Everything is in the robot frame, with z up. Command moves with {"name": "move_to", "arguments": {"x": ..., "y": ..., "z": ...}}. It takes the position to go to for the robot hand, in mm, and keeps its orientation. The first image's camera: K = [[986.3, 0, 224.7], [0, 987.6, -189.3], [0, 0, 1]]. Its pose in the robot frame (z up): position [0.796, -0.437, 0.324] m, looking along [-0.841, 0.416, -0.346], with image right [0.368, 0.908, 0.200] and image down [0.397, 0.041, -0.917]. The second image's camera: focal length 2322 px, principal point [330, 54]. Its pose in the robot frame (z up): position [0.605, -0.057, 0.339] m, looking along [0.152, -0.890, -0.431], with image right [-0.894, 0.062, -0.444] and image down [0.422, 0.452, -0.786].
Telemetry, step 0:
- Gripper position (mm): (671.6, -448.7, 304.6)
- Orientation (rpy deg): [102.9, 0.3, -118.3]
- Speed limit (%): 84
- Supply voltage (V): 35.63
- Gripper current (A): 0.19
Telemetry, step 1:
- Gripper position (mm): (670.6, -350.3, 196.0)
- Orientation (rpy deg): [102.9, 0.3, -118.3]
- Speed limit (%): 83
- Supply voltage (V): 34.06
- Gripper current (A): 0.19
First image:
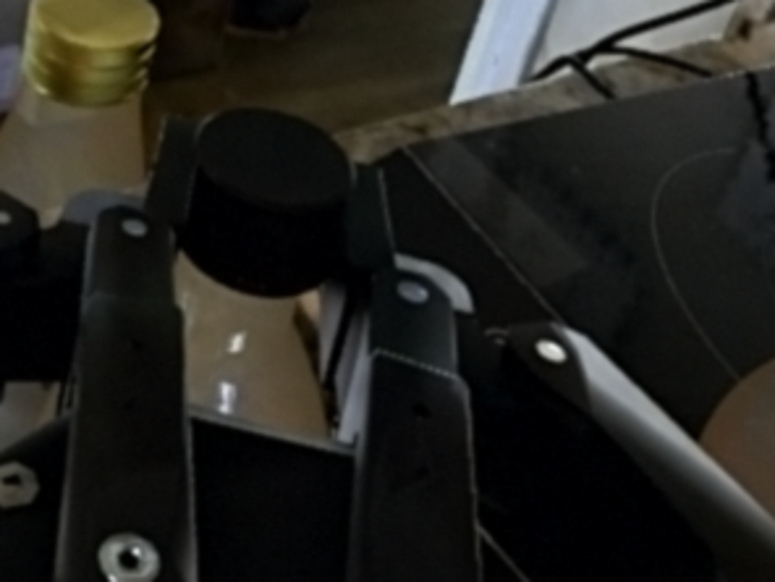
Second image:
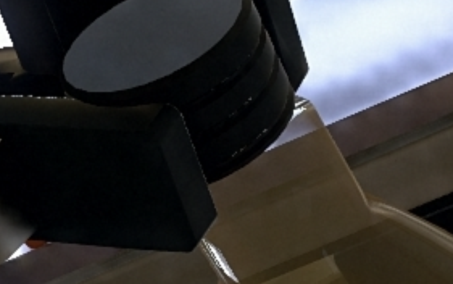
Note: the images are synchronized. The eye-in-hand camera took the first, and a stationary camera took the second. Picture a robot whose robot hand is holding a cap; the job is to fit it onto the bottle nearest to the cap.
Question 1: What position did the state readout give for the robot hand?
(670.6, -350.3, 196.0)
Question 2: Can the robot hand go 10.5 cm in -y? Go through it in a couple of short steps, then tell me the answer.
Now at (670.6, -350.3, 196.0)
Move by (0.0, -105.0, 0.0)
x: 670.6 + 0.0 = 670.6
y: -350.3 - 105.0 = -455.3
z: 196.0 + 0.0 = 196.0
So: {"name": "move_to", "arguments": {"x": 670.6, "y": -455.3, "z": 196.0}}
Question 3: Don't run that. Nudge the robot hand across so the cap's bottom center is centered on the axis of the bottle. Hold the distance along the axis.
{"name": "move_to", "arguments": {"x": 666.8, "y": -349.7, "z": 196.0}}
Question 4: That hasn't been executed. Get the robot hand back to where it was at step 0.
{"name": "move_to", "arguments": {"x": 671.6, "y": -448.7, "z": 304.6}}
